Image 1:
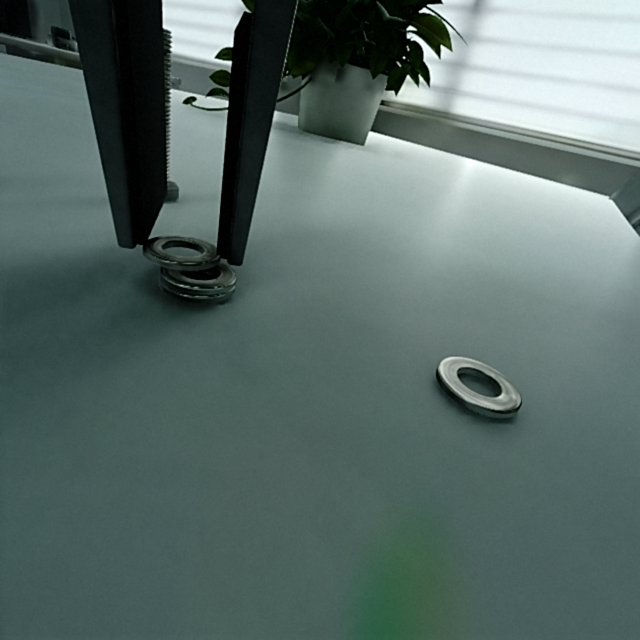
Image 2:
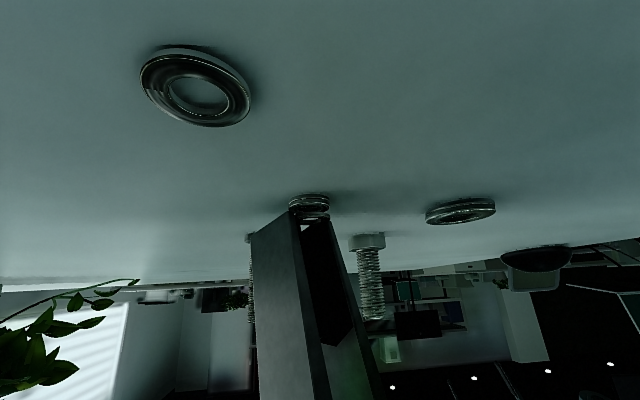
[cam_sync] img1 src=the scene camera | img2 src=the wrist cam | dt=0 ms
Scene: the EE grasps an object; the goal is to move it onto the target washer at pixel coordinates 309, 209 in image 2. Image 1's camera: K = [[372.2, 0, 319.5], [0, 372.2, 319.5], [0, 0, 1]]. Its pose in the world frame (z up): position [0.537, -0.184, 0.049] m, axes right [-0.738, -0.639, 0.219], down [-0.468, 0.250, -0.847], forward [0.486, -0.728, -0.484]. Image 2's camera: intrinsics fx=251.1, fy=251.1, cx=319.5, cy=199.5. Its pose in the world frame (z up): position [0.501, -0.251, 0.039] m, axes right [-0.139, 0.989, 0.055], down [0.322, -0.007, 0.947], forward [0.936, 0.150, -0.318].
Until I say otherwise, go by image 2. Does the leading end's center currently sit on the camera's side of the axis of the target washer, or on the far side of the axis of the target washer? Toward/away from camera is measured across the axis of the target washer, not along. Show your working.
Image 2: leading end at (310, 217), target washer at (309, 209)
Image 1: leading end at (182, 255), target washer at (199, 270)
Let g be the gap along the axis, d the offset away from image 2's camera, and s the offset to the right in image 2
s ≈ 0.5 mm
In image 2 it looks 3.8 mm out along the axis: 0.96 g + 0.28 d = 3.8
In image 1 it looks -4.6 mm across the axis (right is positive): -0.66 d - 0.75 s = -4.6
Solving: g = 2.1 mm, d = 6.4 mm
=> far side

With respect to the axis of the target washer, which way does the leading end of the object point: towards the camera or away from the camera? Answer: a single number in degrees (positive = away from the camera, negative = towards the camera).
0
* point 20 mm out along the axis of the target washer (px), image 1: (204, 195)
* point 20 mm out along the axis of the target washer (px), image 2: (310, 252)
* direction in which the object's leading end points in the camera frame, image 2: [-0.06, -0.94, 0.32]
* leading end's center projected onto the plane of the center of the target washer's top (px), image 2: (310, 213)
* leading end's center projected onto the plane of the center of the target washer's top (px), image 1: (182, 262)

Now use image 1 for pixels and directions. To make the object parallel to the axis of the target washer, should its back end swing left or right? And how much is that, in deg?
0 degrees
